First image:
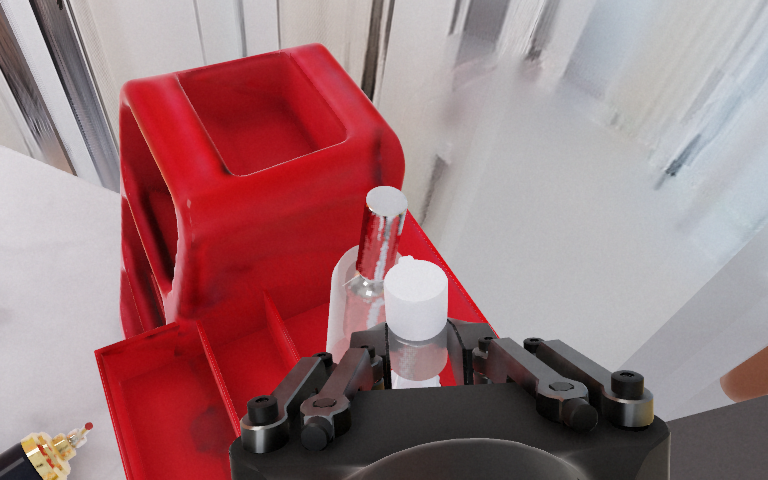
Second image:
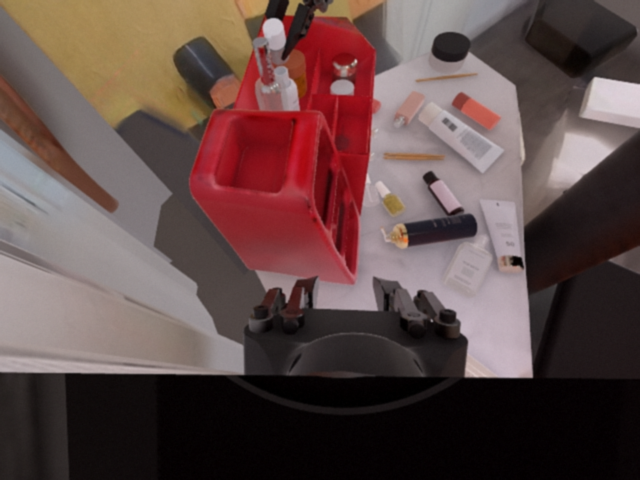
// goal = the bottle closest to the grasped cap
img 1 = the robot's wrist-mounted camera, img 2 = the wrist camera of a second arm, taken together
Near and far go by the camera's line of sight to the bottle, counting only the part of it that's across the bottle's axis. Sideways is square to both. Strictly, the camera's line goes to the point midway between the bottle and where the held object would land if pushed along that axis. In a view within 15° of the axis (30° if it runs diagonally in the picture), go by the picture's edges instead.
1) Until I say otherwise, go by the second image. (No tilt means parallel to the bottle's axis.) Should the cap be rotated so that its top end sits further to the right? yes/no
yes
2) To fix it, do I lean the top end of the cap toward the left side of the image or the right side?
Right side
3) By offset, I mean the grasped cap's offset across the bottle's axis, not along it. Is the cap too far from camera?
No
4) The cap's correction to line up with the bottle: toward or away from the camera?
Away
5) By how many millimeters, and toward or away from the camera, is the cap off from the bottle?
3 mm toward the camera.
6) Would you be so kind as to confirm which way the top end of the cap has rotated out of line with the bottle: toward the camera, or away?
Toward
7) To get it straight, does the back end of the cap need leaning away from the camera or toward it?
Away from the camera
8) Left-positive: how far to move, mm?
2 mm
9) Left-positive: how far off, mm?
-2 mm
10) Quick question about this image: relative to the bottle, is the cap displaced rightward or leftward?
It's displaced rightward.
